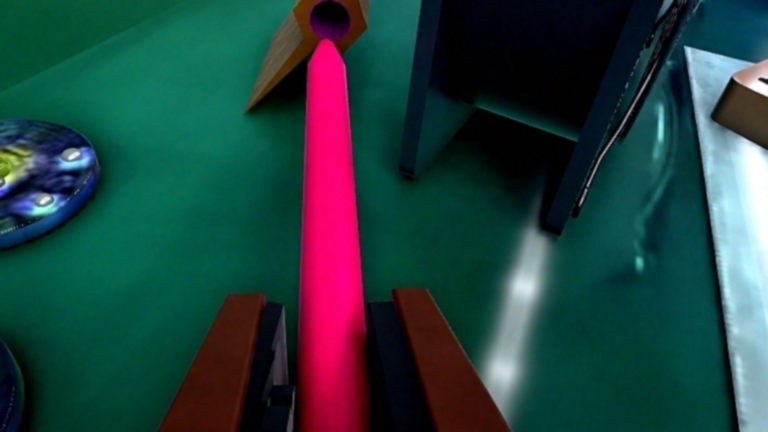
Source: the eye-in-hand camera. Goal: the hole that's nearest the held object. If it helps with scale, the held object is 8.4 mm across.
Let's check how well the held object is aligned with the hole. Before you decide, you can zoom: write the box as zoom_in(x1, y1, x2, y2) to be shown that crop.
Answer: zoom_in(260, 0, 430, 170)
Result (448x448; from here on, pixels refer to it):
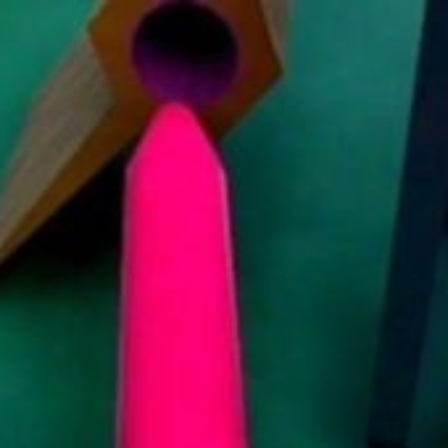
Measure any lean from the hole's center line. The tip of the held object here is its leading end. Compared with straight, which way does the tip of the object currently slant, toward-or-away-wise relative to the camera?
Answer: Away from the camera
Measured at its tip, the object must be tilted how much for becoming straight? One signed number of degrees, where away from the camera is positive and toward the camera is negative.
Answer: -3°
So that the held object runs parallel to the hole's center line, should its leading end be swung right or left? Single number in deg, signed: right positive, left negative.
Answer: 5
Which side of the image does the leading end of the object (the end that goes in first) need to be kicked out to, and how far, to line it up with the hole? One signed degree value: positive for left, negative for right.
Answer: -5°
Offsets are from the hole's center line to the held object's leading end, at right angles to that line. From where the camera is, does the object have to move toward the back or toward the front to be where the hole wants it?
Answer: front
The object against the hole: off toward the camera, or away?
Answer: away
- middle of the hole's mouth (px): (185, 54)
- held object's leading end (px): (174, 124)
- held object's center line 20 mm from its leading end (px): (176, 231)
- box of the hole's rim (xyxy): [132, 1, 237, 104]
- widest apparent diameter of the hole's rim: 110 px
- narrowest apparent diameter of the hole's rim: 100 px
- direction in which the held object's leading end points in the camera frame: [-0.09, -0.66, 0.75]
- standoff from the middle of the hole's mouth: 1.7 mm
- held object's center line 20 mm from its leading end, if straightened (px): (151, 236)
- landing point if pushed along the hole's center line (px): (175, 115)
